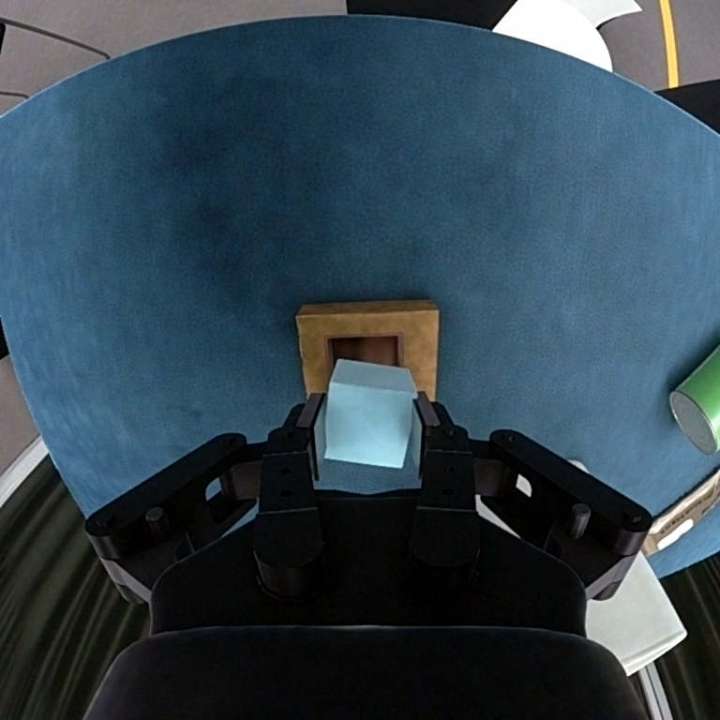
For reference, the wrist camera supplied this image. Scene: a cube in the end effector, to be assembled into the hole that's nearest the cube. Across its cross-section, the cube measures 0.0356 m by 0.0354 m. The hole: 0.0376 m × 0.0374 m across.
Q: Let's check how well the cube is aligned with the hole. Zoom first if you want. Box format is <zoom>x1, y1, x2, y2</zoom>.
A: <zoom>300, 300, 490, 490</zoom>
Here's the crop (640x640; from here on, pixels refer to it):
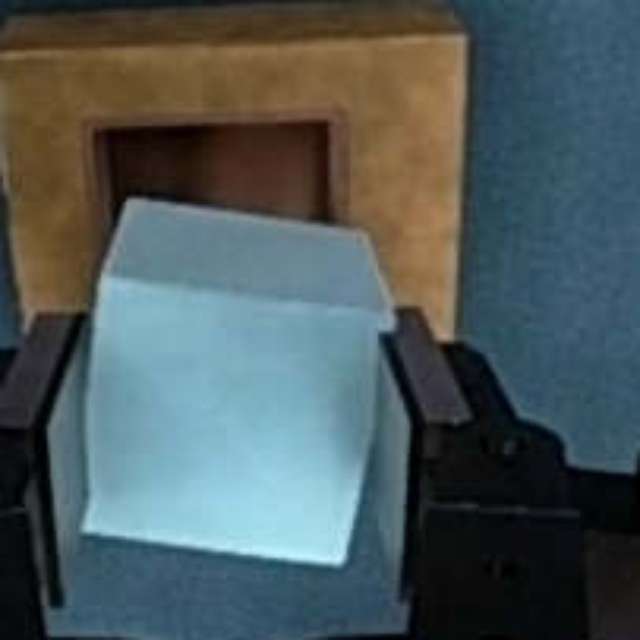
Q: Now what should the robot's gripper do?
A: Tilt the cube's rear end 11° further from the camera, pivoting on its leading end. Turn it 11° anticlockwise, as seen from its rear end. Shift the cube 1.8 mm to the left and 8.1 mm nearer to the camera. Then guide it straight in.
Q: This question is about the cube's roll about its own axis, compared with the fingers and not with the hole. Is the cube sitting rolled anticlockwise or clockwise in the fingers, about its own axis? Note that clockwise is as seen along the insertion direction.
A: clockwise
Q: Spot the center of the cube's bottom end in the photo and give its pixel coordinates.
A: (230, 324)
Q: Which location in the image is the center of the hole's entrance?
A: (219, 232)
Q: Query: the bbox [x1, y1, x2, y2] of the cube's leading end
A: [101, 195, 367, 443]
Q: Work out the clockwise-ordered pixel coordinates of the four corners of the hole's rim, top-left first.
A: (91, 128), (337, 119), (337, 328), (111, 336)
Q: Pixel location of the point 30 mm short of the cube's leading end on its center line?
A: (228, 408)
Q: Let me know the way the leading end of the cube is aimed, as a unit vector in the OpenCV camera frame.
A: [0.03, -0.26, 0.97]
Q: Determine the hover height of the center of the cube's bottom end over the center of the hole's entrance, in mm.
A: 14.6 mm
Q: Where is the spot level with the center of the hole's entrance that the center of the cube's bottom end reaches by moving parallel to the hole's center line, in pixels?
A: (230, 277)
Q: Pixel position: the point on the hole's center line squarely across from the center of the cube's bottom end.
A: (218, 278)
